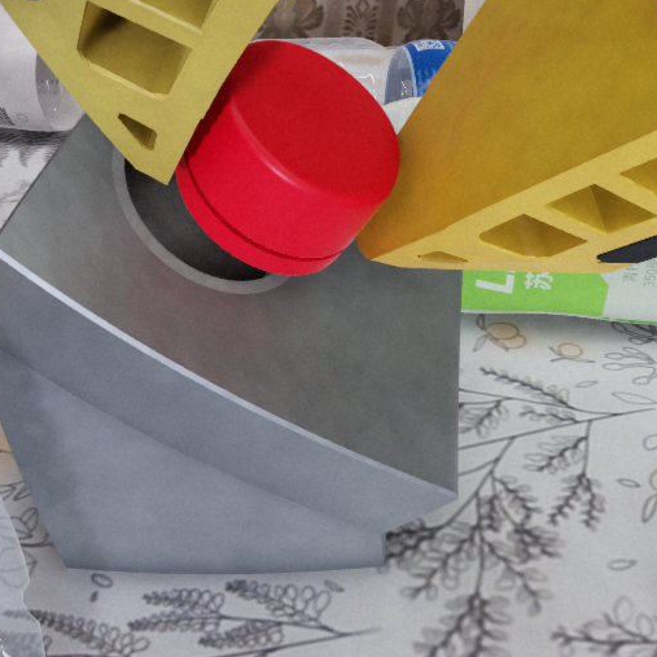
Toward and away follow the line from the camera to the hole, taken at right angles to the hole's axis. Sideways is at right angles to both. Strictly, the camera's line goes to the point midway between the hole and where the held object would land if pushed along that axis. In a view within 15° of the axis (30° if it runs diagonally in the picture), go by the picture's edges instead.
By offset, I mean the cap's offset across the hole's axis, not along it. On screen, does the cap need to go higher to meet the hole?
Yes
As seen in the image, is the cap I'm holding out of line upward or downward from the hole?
downward
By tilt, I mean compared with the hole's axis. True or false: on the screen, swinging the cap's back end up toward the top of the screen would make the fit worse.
True
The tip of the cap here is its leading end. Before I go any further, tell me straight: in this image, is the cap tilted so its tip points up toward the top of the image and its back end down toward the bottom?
No
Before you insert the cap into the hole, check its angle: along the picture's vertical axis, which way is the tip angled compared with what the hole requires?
Down
